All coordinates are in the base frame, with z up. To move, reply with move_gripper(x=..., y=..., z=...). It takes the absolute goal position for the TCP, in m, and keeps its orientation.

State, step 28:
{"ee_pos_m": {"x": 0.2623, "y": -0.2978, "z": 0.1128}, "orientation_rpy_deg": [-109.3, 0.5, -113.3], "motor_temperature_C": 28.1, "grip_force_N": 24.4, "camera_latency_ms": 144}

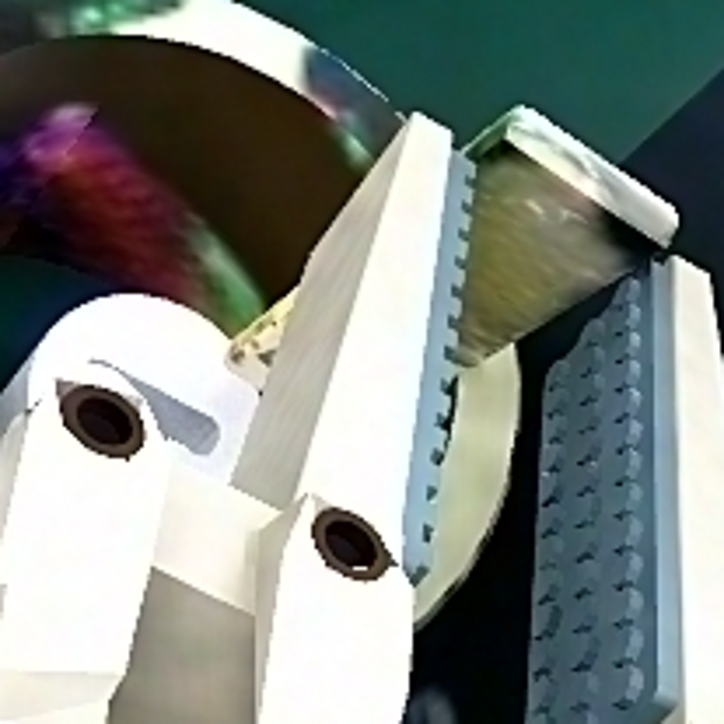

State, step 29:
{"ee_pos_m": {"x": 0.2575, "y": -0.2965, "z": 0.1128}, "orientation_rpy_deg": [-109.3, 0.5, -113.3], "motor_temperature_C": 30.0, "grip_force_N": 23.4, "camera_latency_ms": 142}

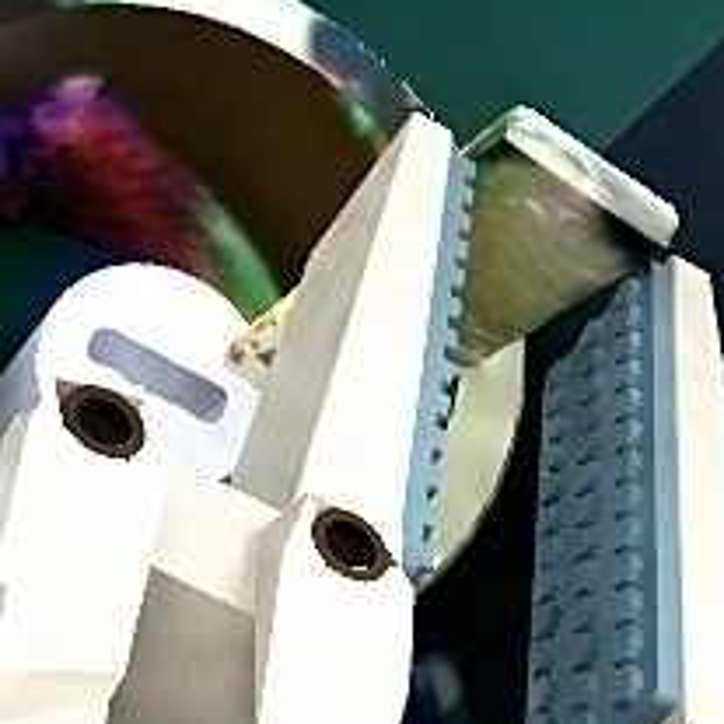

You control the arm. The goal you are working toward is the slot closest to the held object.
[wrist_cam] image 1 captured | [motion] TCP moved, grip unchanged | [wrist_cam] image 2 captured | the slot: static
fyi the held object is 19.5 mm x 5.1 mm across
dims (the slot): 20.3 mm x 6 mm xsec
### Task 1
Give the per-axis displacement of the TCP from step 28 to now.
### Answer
{"x": -0.0048, "y": 0.0013, "z": 0.0000}
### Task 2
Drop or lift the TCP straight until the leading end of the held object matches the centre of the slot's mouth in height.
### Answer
move_gripper(x=0.2575, y=-0.2965, z=0.0928)
